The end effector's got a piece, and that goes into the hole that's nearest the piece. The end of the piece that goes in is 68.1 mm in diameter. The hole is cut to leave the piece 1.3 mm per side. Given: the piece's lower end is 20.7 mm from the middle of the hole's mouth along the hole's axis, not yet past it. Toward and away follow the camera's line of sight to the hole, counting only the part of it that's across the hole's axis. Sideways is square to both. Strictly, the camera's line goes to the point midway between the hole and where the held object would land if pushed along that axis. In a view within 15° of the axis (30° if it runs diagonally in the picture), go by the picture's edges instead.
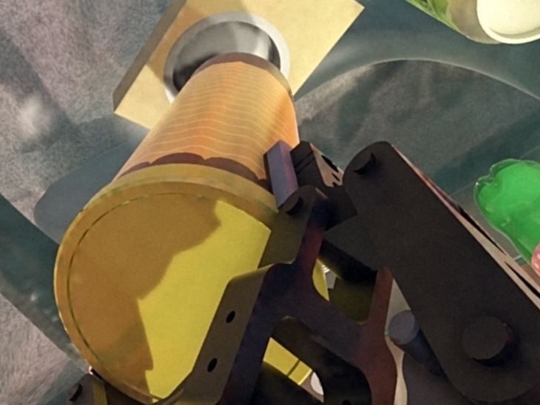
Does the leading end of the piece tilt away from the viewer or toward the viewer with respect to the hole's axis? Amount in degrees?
away, 21.9°

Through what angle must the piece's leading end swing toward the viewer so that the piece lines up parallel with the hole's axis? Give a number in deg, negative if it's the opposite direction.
21.9
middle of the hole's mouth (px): (227, 73)
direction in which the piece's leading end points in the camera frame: [0.20, -0.28, 0.94]
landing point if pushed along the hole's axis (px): (229, 90)

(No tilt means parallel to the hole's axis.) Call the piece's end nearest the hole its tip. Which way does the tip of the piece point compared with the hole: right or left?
Right

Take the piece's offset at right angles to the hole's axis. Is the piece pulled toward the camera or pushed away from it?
pushed

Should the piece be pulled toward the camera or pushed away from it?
pulled
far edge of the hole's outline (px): (247, 114)
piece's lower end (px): (237, 106)
